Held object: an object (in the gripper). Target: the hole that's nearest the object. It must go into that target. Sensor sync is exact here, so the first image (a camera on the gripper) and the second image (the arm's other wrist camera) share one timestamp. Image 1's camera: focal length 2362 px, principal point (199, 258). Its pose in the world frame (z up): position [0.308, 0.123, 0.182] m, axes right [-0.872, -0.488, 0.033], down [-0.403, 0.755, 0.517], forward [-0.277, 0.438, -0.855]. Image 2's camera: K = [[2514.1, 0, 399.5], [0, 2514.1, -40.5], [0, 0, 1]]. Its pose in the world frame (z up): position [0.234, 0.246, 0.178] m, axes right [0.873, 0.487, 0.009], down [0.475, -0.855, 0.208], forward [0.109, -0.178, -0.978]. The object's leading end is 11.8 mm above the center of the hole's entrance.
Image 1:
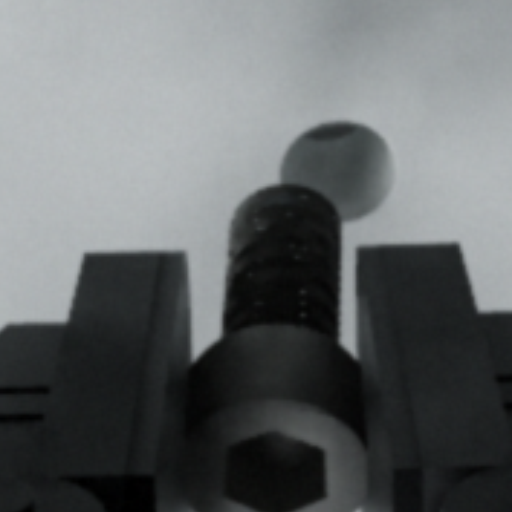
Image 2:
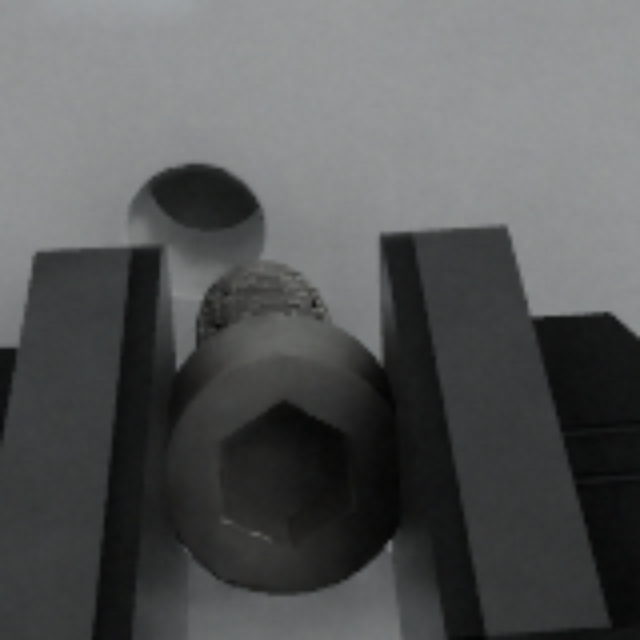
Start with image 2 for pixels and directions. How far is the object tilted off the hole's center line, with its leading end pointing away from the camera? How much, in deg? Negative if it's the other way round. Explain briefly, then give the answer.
Leading end at (263, 326)
20 mm back along its center line: (279, 427)
If it were straight, that would be at (246, 457)
The difference has a component of 34.1 px closer to the camera
At about 17.49 px/mm, that's 34.1 / 17.49 = 1.9 mm
Its back end leans asin(1.9 / 20) = 5° that way, so its leading end points farther from the camera
So: 5
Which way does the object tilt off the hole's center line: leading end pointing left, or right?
left
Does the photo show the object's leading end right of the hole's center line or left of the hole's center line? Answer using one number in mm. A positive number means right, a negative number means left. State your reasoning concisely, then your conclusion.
Leading end at (263, 326), hole at (194, 231)
Gap along the axis ≈ 11.8 mm
Pushed straight in, it lands at (270, 263)
Its miss has a component of 80.4 px right
Scale that way ≈ 15.17 px/mm
Offset = 80.4 / 15.17 = 5.3 mm
So: 5.3
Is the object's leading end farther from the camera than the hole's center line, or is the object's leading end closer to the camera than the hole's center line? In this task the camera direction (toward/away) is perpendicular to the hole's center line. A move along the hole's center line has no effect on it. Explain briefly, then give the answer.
Image 2: leading end at (263, 326), hole at (194, 231)
Image 1: leading end at (285, 225), hole at (338, 173)
Let g be the gap along the axis, d the offset away from image 2's camera, and s the offset to the right in image 2
s ≈ 5.3 mm
In image 2 it looks 4.8 mm out along the axis: 0.32 g + 0.95 d - 0.05 s = 4.8
In image 1 it looks 3.2 mm out along the axis: 0.49 g - 0.81 d - 0.31 s = 3.2
Solving: g = 12.0 mm, d = 1.3 mm
So: farther
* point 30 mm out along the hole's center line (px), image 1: (375, 386)
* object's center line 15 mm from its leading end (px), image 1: (279, 349)
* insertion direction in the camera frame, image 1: [-0.03, -0.52, 0.86]
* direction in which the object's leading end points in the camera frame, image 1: [0.06, -0.59, 0.81]
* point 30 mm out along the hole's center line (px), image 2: (155, 405)
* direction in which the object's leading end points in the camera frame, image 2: [-0.10, -0.13, 0.99]
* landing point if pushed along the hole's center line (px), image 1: (276, 149)
